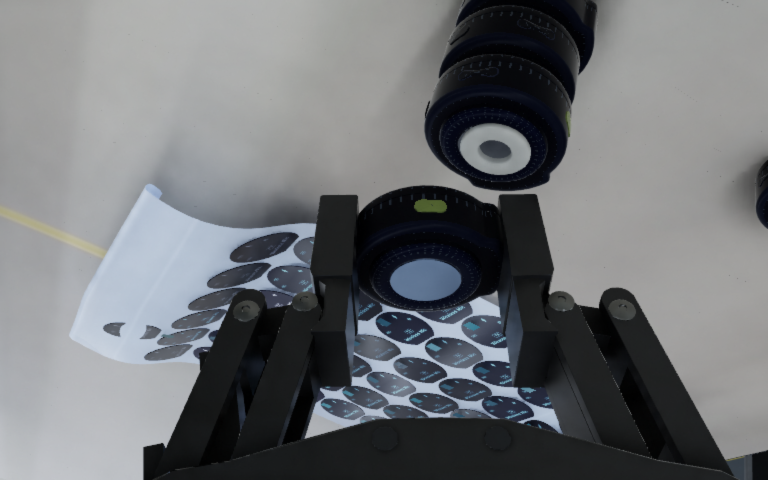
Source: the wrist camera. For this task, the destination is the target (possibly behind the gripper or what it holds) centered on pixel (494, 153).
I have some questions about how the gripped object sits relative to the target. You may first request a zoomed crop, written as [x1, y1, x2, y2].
[240, 10, 560, 330]
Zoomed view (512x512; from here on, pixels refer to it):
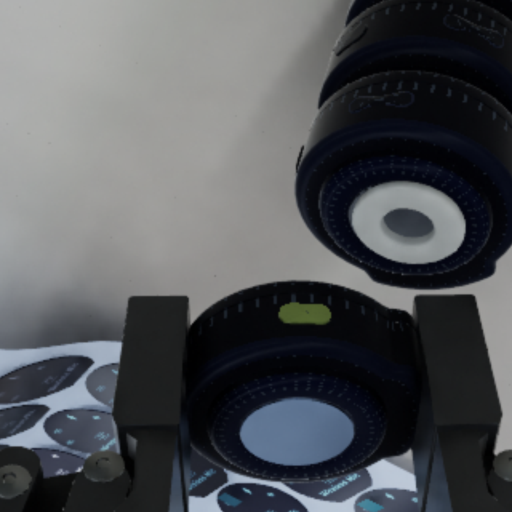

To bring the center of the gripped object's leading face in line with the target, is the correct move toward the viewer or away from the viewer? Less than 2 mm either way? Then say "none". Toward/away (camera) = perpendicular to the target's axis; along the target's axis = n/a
Toward

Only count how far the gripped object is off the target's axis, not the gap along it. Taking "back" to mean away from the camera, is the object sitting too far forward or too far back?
too far back

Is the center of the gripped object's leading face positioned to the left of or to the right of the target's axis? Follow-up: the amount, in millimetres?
Left, 9 mm

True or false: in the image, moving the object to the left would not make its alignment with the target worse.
False

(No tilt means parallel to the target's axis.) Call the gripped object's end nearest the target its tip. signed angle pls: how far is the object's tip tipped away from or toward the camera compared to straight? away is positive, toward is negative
+6°
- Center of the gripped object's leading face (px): [301, 356]
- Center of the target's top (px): [407, 228]
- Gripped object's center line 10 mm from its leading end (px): [304, 419]
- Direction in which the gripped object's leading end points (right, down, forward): [0.01, -0.78, 0.62]
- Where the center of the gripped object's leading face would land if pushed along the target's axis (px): [325, 270]
